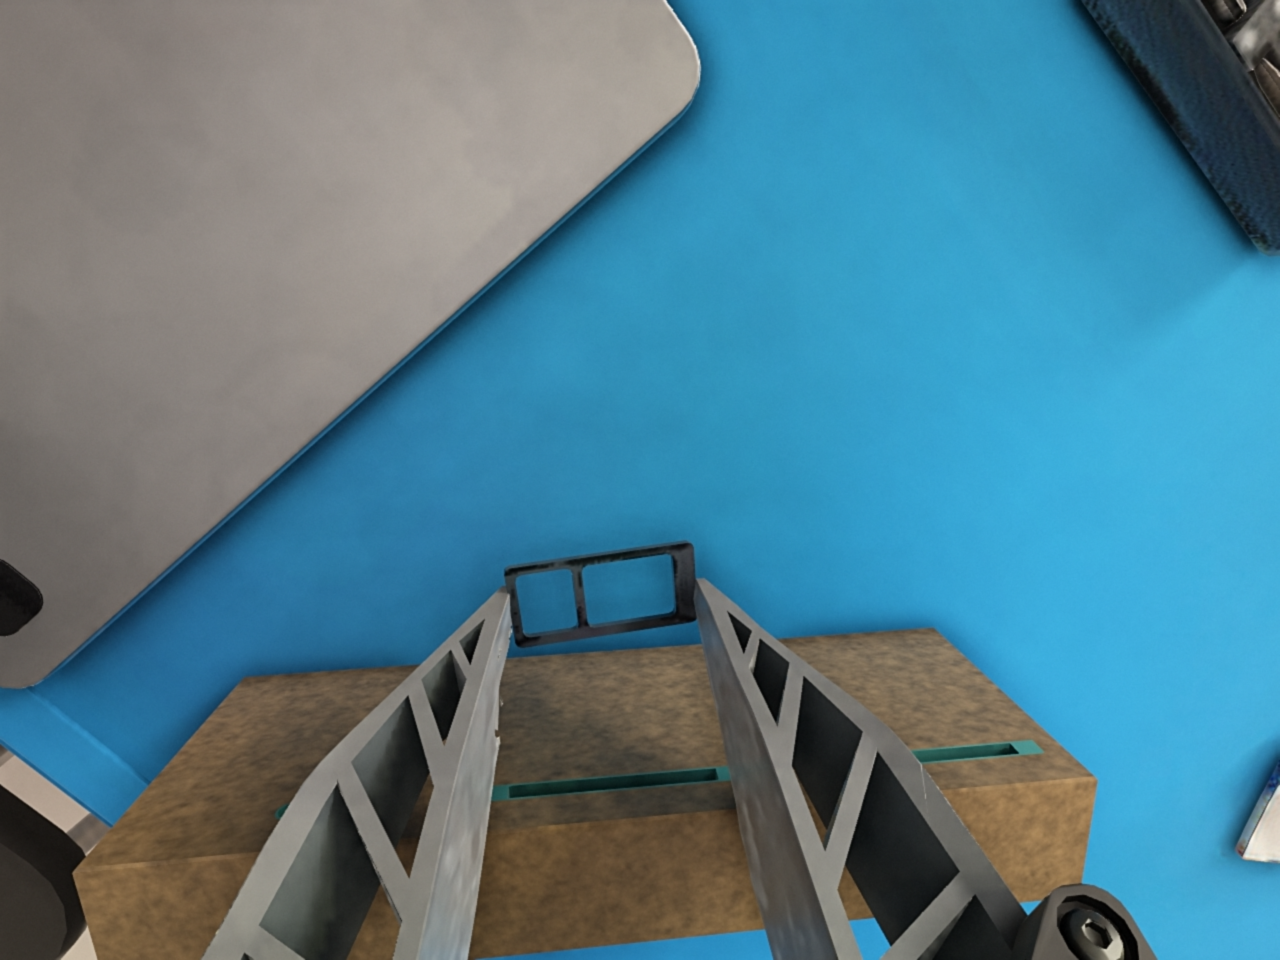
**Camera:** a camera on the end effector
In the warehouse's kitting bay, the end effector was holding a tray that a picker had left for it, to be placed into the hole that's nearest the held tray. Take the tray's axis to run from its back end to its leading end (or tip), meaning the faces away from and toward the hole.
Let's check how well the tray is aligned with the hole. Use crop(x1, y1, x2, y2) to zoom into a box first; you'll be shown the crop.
crop(400, 420, 840, 860)
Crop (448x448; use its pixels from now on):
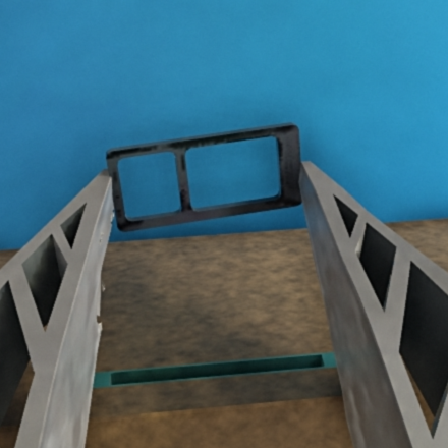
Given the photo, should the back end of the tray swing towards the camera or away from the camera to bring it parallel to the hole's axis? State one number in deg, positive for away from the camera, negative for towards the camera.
1
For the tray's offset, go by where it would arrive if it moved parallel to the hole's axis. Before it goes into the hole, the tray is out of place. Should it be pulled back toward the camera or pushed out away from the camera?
Pulled back
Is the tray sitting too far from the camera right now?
Yes
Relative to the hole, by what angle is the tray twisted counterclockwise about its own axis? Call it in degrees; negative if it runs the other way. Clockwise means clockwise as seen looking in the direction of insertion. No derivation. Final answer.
9
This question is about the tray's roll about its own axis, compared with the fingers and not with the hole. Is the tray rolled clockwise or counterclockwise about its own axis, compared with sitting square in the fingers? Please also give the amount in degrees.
Counterclockwise, 9°
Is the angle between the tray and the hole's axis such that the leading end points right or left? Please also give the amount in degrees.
0°
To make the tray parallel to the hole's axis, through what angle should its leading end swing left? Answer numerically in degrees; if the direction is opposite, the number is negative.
0
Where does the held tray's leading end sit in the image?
(212, 217)
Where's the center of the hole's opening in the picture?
(217, 369)
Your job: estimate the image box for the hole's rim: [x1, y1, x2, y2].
[109, 354, 324, 385]
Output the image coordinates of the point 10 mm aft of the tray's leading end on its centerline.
(209, 159)
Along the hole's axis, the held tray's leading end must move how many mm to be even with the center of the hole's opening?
18.6 mm
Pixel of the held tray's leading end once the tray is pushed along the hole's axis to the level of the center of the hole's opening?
(217, 317)
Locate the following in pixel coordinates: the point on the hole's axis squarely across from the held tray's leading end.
(212, 259)
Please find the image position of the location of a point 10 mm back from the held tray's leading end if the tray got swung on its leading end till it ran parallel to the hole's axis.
(209, 159)
